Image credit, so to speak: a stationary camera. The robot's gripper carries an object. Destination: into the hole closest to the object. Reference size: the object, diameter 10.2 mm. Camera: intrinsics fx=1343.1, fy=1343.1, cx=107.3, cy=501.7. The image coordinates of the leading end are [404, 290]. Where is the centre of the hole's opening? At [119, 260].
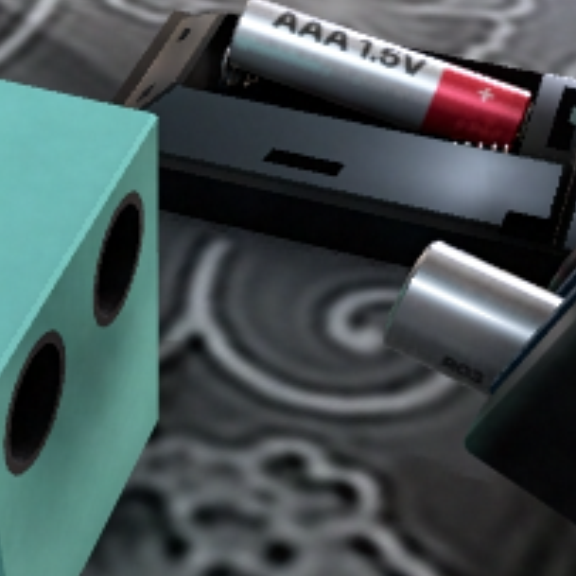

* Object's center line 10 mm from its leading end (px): [508, 339]
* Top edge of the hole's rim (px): [133, 203]
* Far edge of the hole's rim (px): [135, 263]
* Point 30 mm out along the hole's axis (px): [419, 336]
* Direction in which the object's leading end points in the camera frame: [-0.86, -0.47, 0.22]
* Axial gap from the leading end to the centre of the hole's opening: 28.0 mm
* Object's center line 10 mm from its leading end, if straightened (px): [517, 318]
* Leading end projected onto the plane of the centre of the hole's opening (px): [114, 219]
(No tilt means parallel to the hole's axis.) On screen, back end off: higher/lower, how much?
Lower, 11°
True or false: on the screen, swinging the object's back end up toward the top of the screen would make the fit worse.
False
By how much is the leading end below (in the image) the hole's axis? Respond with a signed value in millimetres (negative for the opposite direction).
-3.6
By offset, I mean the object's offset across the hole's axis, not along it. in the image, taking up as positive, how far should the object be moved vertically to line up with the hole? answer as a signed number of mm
-3.6 mm
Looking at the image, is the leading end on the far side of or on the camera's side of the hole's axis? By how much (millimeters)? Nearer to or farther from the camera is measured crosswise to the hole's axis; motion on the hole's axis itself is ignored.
4.8 mm to the camera's side
